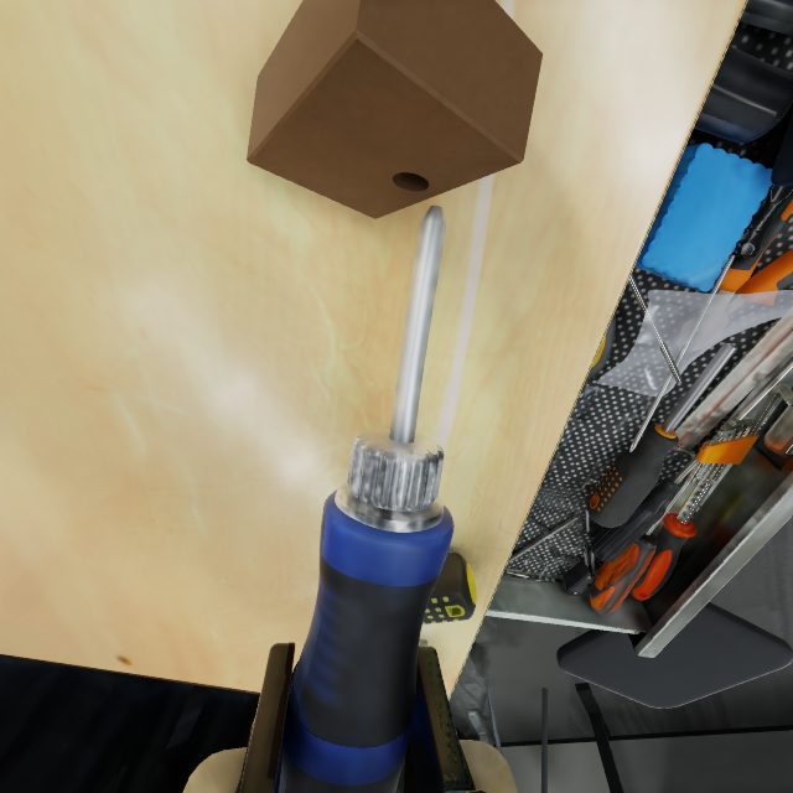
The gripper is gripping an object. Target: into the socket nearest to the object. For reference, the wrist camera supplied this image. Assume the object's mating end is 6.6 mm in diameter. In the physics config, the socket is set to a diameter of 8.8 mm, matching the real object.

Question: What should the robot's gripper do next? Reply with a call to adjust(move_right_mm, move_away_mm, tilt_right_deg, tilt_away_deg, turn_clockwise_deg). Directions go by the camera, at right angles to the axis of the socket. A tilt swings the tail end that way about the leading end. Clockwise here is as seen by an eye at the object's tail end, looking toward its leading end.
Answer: adjust(-7.0, 0.1, 0, -4, 0)

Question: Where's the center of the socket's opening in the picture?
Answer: (410, 182)

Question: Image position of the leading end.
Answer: (436, 207)

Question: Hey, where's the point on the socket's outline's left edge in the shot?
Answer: (392, 179)

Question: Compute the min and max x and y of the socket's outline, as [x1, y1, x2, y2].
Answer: [392, 172, 428, 191]

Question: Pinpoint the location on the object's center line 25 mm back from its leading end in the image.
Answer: (417, 313)

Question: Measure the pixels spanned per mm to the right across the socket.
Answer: 4.2

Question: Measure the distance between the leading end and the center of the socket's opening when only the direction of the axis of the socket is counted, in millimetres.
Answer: 5 mm

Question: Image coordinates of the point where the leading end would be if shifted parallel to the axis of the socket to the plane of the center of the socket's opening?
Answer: (440, 187)

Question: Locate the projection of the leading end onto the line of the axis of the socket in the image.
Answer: (407, 202)

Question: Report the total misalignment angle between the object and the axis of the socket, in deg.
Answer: 4.0°
